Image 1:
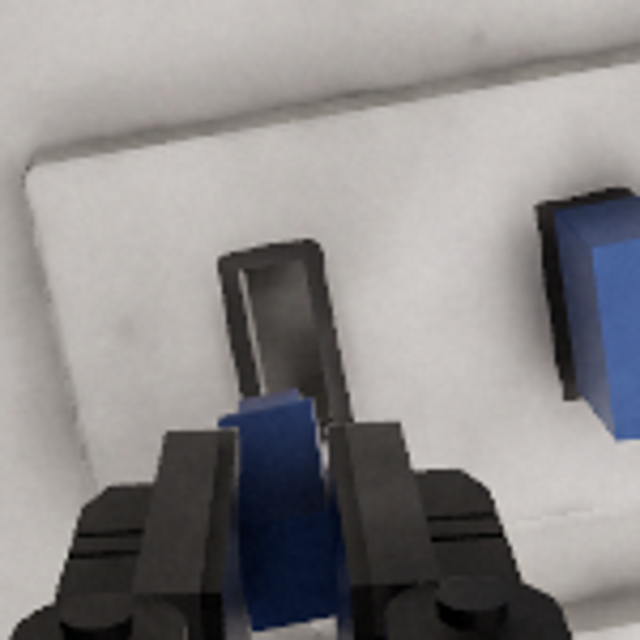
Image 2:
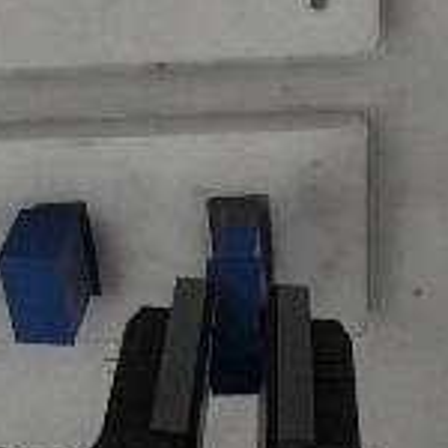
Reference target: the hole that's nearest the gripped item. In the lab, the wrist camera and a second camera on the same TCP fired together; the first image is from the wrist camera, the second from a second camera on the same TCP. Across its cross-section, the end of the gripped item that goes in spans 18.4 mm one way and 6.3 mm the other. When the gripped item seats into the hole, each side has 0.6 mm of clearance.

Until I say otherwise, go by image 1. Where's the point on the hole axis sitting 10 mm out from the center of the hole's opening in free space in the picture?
(286, 378)

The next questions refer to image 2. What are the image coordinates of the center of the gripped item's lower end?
(243, 265)

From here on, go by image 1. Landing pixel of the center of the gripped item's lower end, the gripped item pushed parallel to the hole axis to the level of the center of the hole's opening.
(284, 420)

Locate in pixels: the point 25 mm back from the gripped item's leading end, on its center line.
(289, 565)

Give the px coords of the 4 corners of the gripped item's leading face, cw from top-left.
(237, 400), (298, 387), (333, 556), (274, 568)

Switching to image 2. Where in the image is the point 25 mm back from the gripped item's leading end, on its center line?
(235, 368)

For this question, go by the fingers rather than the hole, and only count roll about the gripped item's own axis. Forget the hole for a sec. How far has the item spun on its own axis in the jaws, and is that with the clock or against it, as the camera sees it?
9 degrees against the clock

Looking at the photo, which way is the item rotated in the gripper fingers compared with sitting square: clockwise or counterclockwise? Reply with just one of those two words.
counterclockwise

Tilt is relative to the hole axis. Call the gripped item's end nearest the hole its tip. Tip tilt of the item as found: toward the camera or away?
As found, the tip is tilted 5° toward the camera.

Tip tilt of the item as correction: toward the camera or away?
As correction, the tip should be tilted 5° away from the camera.

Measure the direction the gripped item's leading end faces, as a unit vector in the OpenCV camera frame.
[0.07, -0.53, 0.84]

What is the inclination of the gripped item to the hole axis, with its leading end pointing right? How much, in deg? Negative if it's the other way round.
+1

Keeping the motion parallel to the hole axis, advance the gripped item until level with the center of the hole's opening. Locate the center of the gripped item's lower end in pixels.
(247, 211)

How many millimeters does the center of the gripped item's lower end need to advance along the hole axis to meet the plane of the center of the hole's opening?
17.1 mm

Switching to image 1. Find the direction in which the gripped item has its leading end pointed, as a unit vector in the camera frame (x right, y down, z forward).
[-0.02, -0.18, 0.98]

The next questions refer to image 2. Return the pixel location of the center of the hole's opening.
(242, 247)

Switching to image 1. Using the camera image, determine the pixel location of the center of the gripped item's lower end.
(286, 479)

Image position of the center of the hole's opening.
(285, 348)

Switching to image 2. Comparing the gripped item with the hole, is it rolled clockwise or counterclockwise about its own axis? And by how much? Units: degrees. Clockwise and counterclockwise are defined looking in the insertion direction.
Counterclockwise, 2°

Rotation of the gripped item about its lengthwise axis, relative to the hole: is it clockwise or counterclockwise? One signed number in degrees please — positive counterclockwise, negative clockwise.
+2

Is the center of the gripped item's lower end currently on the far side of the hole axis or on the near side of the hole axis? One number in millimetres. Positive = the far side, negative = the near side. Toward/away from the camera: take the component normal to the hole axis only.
-8.5

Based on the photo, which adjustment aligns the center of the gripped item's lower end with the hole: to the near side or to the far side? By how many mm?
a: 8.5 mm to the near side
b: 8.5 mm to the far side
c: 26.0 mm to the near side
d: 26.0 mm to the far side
b

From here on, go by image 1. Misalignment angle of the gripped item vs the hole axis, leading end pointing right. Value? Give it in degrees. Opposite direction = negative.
0
